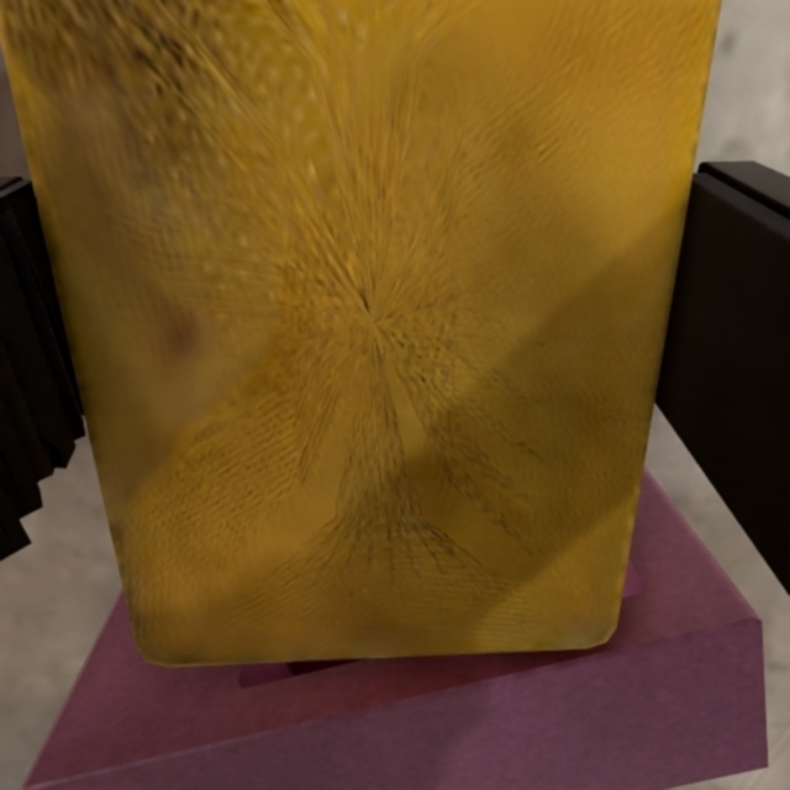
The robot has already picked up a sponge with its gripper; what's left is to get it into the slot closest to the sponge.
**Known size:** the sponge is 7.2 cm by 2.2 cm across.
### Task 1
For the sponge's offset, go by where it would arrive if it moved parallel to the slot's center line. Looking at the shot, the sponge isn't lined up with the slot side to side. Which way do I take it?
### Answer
Right

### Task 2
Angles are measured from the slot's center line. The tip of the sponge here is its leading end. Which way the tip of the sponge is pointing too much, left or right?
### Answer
It points too much to the left.

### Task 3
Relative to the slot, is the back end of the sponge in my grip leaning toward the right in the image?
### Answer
Yes

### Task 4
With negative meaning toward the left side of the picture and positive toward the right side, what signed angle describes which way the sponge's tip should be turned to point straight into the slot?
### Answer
+15°

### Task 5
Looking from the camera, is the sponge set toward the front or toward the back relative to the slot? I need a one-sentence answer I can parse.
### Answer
It is set toward the front.
